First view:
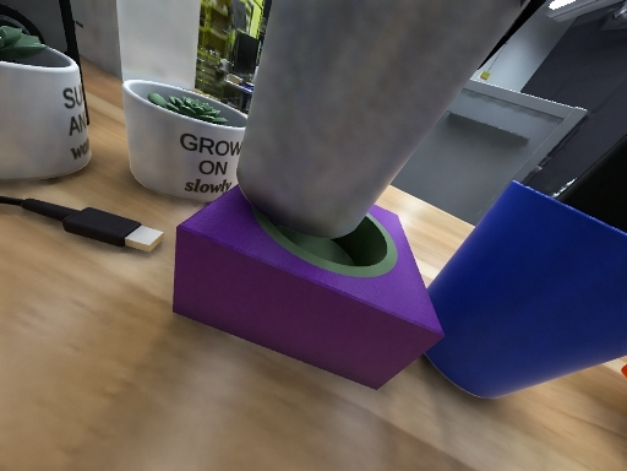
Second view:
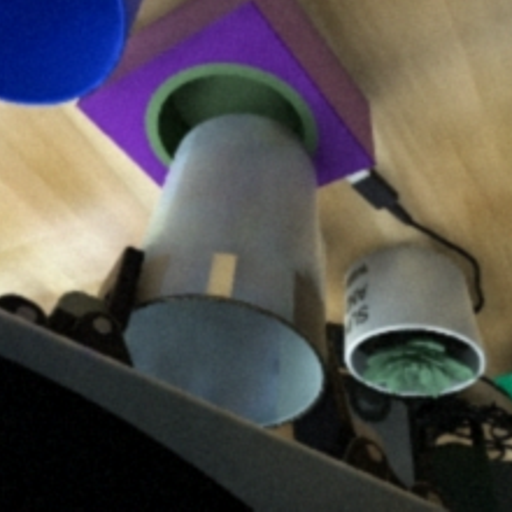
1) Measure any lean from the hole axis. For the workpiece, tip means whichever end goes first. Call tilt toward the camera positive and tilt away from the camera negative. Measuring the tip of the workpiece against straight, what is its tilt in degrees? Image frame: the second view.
-5°

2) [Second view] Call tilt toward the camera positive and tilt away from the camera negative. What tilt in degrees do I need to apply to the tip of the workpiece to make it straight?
+5°

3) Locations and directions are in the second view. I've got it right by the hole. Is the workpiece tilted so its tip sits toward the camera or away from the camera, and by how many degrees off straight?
Tip away from the camera, 5°

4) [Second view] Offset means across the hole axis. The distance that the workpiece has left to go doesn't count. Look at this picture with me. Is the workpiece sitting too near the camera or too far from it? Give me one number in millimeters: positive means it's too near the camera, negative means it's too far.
-15.4 mm

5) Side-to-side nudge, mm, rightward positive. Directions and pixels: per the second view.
-9.5 mm
